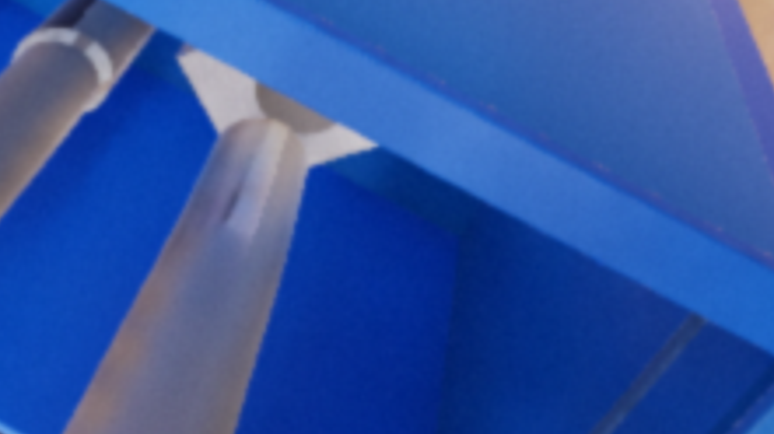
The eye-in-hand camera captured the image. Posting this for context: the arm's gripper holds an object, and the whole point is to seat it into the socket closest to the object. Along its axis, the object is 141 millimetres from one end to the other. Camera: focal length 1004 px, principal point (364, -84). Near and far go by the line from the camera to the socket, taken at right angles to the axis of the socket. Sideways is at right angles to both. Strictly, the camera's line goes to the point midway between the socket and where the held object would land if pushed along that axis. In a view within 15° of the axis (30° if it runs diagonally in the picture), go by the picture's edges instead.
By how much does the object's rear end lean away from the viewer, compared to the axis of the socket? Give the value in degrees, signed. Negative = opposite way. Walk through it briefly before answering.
Leading end at (261, 156)
50 mm back along its center line: (205, 296)
If it were straight, that would be at (175, 342)
The difference has a component of 49.4 px toward the viewer
At about 5.08 px/mm, that's 49.4 / 5.08 = 9.7 mm
Its rear end leans asin(9.7 / 50) = 11° that way, so its leading end points away from the viewer
Final answer: -11
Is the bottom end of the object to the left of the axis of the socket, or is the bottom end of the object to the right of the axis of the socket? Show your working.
Leading end at (261, 156), socket at (300, 96)
Gap along the axis ≈ 24.0 mm
Pushed straight in, it lands at (289, 94)
Its miss has a component of 10.6 px to the left
Scale that way ≈ 4.57 px/mm
Offset = 10.6 / 4.57 = 2.3 mm
Final answer: Left
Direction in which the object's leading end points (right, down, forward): [0.06, -0.18, 0.98]
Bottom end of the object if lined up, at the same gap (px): (273, 158)
